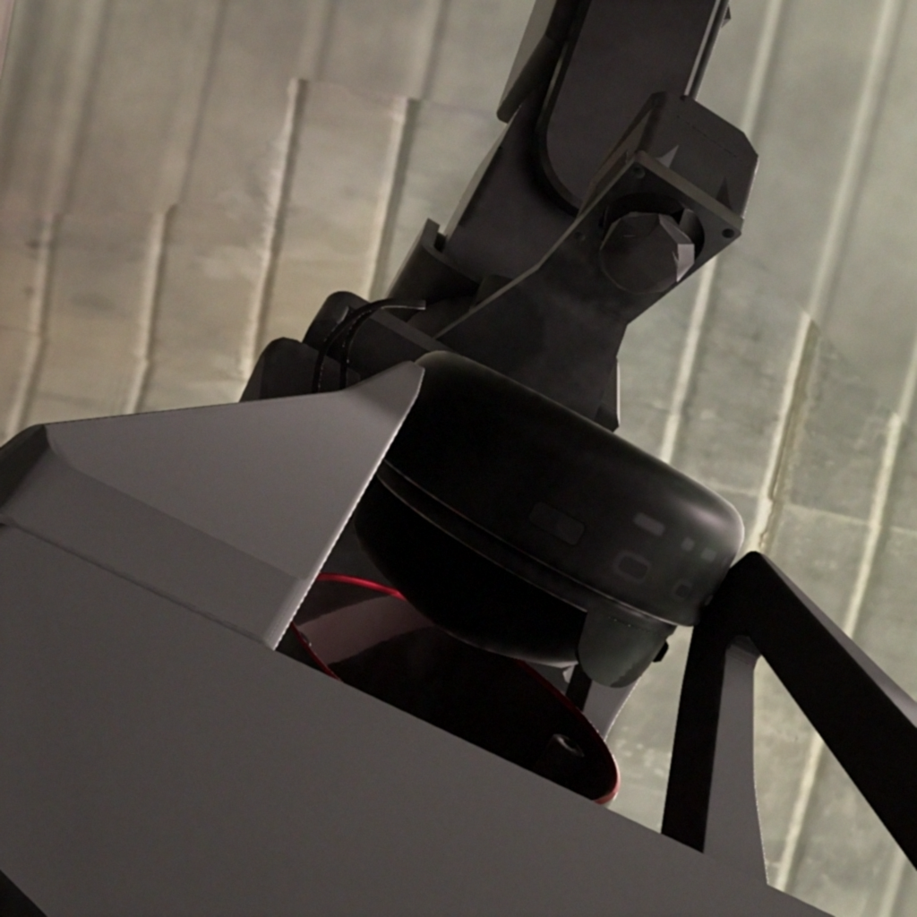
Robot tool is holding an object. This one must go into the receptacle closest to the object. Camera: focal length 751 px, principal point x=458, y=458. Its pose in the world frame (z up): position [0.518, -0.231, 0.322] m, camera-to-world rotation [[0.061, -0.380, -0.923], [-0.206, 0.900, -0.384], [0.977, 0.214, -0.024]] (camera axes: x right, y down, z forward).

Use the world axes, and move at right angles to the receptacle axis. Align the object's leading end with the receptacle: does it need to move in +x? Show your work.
Move right ≈ 5.0 mm, along [-0.03, 0.31, 0.95]
Move away from the camera ≈ -9.7 mm, along [-0.90, -0.42, 0.11]
x: 5.0 × -0.03 + -9.7 × -0.9 = 8.6 mm
So: Yes
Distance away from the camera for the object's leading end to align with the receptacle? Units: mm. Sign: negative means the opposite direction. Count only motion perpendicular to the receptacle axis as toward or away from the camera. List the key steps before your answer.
Leading end at x=454, y=613, receptacle at x=453, y=671
Gap along the axis ≈ 6.4 mm
Pushed straight in, it lands at x=438, y=643
Its miss has a component of 16.7 px away from the camera
Scale that way ≈ 1.72 px/mm
Offset = 16.7 / 1.72 = 9.7 mm
So: -9.7
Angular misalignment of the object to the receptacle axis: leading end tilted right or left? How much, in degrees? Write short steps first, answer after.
Leading end at x=454, y=613
30 mm back along its center line: x=533, y=473
If it were straight, that would be at x=534, y=473
The difference has a component of 1.3 px left
At about 5.48 px/mm, that's 1.3 / 5.48 = 0.2 mm
Its rear end leans asin(0.2 / 30) = 0° that way
So: 0°
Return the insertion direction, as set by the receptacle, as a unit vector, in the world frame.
[-0.43, 0.86, -0.29]
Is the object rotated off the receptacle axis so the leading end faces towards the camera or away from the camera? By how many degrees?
0°
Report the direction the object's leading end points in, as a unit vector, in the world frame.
[-0.43, 0.86, -0.28]
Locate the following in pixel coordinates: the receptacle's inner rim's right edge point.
x=614, y=769
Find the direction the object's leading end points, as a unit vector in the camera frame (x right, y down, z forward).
[-0.48, 0.87, 0.08]
